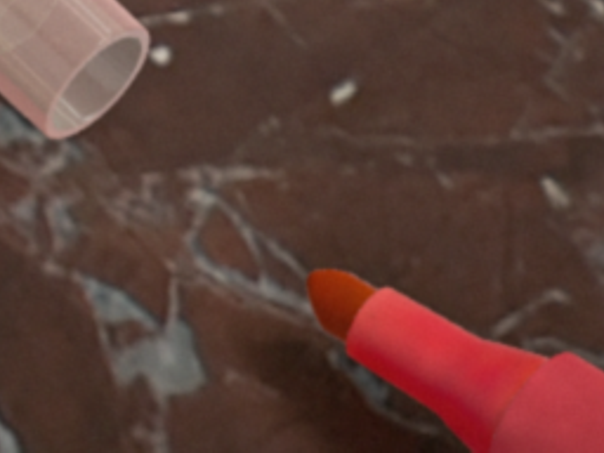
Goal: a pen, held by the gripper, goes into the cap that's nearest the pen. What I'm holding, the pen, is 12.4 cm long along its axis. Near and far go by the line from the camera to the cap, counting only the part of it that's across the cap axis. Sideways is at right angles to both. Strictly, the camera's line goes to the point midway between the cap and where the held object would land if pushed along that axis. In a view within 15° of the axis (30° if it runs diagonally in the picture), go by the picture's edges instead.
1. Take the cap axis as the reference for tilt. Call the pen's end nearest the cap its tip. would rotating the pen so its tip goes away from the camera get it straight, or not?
no
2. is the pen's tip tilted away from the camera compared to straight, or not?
yes
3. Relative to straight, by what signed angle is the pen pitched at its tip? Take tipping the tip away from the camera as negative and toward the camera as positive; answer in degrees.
-5°
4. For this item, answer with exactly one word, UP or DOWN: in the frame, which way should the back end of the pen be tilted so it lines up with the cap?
DOWN
